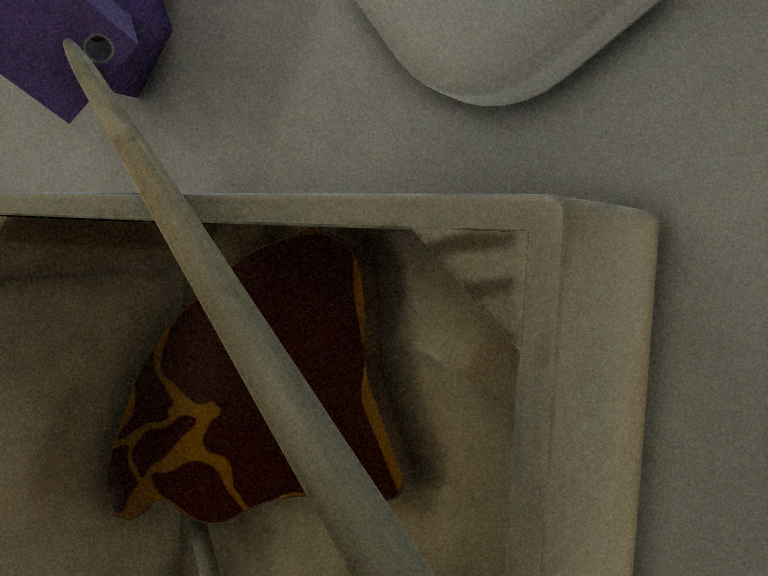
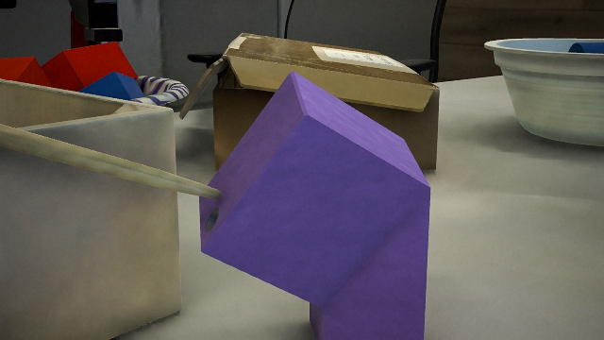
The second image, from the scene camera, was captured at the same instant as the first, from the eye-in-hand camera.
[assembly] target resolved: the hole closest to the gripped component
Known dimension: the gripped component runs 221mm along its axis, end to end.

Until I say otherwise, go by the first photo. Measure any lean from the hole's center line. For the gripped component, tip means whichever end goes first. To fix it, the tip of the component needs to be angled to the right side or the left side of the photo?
It needs to be angled to the right side.
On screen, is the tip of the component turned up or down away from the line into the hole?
up
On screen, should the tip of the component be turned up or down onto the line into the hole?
down
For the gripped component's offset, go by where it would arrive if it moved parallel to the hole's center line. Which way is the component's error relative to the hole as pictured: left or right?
Left
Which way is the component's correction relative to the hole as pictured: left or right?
Right
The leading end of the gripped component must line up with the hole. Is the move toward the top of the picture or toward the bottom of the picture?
Down
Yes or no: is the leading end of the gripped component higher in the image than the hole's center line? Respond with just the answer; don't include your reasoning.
Yes
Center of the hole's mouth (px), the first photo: (98, 48)
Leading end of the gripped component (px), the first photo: (68, 42)
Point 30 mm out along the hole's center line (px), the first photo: (100, 82)
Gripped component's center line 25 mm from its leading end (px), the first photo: (90, 80)
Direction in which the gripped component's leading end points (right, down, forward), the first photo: [-0.49, -0.54, 0.68]
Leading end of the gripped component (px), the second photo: (219, 195)
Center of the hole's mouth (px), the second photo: (212, 219)
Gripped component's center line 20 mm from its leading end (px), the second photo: (141, 173)
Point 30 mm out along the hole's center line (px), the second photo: (101, 166)
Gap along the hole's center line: 1 mm
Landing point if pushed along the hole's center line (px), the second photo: (223, 197)
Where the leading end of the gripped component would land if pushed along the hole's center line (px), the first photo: (68, 41)
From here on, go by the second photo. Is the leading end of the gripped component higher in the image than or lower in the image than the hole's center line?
Higher
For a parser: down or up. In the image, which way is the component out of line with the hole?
up
